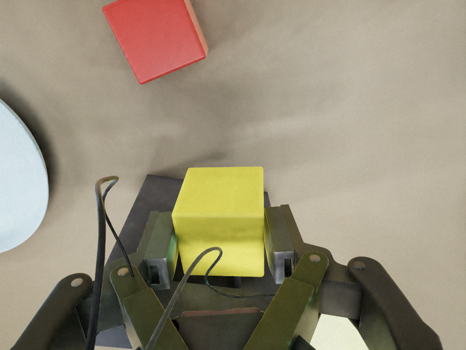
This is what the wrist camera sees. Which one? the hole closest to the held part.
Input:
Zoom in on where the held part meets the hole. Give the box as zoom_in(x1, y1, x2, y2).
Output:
zoom_in(150, 120, 380, 350)
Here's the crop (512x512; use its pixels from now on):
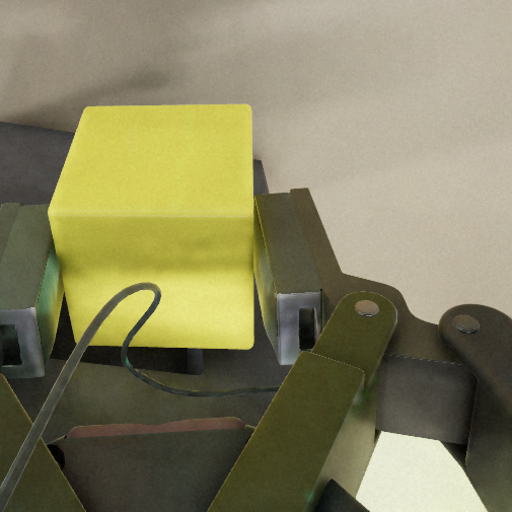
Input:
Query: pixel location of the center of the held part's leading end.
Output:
[170, 284]
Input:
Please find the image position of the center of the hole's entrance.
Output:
[113, 298]
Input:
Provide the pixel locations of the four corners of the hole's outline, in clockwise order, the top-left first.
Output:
[38, 235], [196, 256], [204, 376], [7, 353]
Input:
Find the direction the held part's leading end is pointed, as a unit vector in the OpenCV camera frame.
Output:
[0.06, 0.83, 0.55]
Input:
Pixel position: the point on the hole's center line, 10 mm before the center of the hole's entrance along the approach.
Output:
[118, 273]
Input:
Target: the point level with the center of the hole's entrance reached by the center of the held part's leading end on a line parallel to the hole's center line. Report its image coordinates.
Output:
[166, 304]
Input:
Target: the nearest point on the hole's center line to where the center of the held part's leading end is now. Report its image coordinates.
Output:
[117, 278]
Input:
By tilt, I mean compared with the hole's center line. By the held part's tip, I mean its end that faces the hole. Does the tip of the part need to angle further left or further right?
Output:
Further left
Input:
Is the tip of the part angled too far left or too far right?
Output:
Too far right
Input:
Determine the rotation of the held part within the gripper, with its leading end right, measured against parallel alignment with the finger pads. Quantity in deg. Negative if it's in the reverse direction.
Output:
0.8
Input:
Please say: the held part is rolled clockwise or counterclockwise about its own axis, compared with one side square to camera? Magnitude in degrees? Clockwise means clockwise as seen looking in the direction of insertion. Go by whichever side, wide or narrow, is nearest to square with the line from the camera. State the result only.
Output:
clockwise, 9.1°
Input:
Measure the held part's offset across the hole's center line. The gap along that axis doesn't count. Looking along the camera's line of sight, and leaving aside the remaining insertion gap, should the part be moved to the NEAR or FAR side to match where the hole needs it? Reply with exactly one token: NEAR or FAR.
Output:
NEAR
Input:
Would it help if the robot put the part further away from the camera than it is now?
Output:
No
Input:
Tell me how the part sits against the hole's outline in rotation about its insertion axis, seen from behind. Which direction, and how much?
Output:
Clockwise, 5.2 degrees
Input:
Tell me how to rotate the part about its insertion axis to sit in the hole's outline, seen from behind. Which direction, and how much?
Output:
Counterclockwise, 5.2 degrees
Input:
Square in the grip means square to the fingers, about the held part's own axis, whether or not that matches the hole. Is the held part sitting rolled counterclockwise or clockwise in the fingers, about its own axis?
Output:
clockwise
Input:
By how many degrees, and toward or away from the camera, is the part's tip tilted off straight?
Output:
7.6 degrees, away from the camera.
